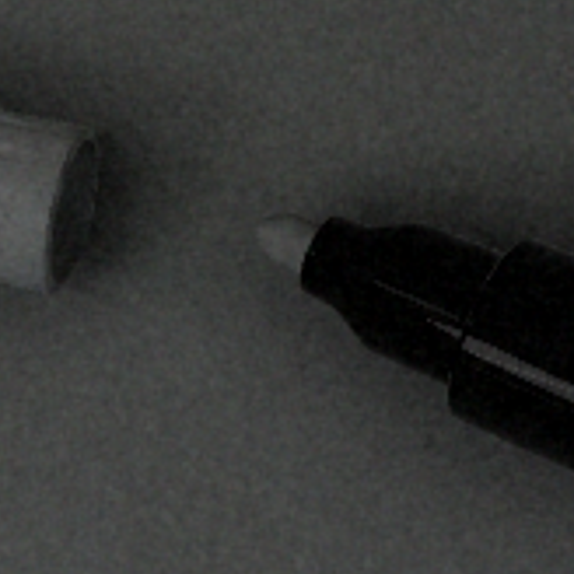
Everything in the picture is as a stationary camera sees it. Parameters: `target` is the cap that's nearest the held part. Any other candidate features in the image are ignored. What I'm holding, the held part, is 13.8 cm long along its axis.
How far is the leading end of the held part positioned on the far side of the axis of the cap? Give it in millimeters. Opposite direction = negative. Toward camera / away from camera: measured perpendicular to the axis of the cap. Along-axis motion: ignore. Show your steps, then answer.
Leading end at (257,226), cap at (74,211)
Gap along the axis ≈ 14.1 mm
Pushed straight in, it lands at (83,190)
Its miss has a component of 4.6 px away from the camera
Scale that way ≈ 2.96 px/mm
Offset = 4.6 / 2.96 = 1.6 mm
Answer: 1.6
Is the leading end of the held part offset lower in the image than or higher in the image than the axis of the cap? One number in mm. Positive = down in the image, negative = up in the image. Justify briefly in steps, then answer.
Leading end at (257,226), cap at (74,211)
Gap along the axis ≈ 14.1 mm
Pushed straight in, it lands at (83,190)
Its miss has a component of 23.1 px up in the image
Scale that way ≈ 12.64 px/mm
Offset = 23.1 / 12.64 = 1.8 mm
Answer: -1.8
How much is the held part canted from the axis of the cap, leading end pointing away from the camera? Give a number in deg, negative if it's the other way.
16
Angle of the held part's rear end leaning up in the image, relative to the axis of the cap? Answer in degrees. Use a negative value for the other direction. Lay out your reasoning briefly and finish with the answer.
Leading end at (257,226)
20 mm back along its center line: (479,321)
If it were straight, that would be at (502,279)
The difference has a component of 46.2 px down in the image
At about 12.81 px/mm, that's 46.2 / 12.81 = 3.6 mm
Its rear end leans asin(3.6 / 20) = 10° that way, so its leading end points up in the image
Answer: -10
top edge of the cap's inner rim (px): (89,139)
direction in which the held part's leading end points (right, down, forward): [-0.89, -0.37, 0.27]
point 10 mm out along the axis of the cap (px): (198,238)
